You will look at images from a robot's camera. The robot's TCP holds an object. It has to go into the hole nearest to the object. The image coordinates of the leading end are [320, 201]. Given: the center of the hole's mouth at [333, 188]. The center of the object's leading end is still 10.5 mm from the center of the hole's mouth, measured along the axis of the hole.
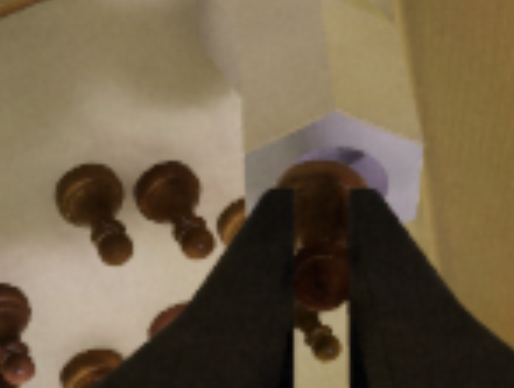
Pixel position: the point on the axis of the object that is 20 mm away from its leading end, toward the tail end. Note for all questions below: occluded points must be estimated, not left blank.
[319, 297]
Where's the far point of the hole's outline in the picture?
[337, 226]
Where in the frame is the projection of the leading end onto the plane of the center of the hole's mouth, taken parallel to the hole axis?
[314, 147]
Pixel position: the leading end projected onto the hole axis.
[339, 242]
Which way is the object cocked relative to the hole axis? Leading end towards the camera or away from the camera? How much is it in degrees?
away, 12 degrees
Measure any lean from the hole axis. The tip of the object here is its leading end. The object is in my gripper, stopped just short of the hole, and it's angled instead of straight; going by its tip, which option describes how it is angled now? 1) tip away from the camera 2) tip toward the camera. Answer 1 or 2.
1
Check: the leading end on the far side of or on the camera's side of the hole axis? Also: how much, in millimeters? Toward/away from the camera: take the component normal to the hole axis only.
camera's side, 8.2 mm
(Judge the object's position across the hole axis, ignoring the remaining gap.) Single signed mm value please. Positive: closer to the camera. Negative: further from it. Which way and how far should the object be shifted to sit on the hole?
-8.2
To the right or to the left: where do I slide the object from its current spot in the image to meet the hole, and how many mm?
To the right, 1.9 mm
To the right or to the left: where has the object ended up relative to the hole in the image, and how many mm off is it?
To the left, 1.9 mm
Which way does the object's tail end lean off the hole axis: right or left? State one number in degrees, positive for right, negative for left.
-3
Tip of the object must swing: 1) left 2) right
1
